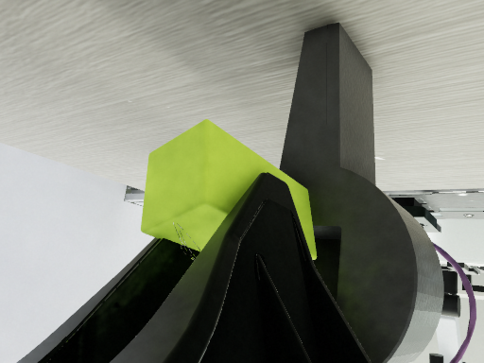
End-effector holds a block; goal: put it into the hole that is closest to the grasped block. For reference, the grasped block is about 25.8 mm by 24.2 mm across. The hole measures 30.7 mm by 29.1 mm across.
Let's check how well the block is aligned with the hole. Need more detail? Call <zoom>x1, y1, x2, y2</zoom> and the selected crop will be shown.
<zoom>120, 93, 390, 363</zoom>
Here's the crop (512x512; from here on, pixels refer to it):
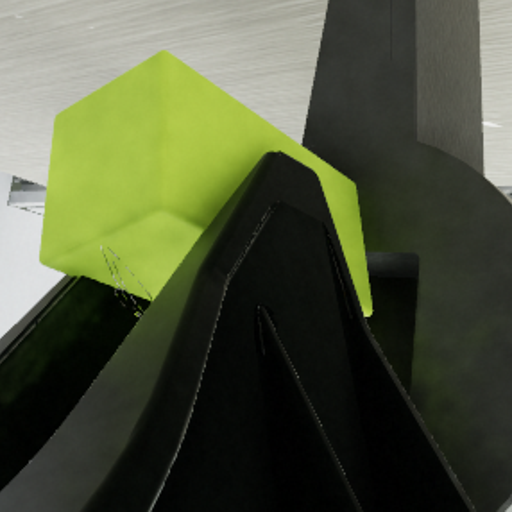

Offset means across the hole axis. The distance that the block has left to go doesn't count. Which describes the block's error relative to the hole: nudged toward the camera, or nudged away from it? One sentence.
It's nudged away from the camera.

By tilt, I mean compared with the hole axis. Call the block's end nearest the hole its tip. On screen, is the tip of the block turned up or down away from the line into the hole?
down

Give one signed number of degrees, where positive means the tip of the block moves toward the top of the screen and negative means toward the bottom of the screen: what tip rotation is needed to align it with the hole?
6

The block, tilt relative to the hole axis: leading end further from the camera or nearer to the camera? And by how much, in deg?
Nearer, 7°

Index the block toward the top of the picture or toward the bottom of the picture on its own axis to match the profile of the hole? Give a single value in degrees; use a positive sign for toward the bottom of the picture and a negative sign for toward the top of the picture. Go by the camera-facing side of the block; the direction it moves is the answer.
18

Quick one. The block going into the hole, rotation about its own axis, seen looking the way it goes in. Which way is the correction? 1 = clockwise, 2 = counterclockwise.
1

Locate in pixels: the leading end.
(308, 265)

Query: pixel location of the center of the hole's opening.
(335, 336)

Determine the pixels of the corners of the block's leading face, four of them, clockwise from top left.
(253, 224), (357, 181), (375, 316), (260, 350)

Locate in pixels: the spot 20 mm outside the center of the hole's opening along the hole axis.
(275, 323)

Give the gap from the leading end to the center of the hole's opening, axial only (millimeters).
3 mm

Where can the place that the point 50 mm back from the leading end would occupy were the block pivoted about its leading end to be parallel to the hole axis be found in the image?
(118, 199)

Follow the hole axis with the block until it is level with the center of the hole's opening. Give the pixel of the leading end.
(316, 268)

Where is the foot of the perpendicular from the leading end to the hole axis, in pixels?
(328, 335)
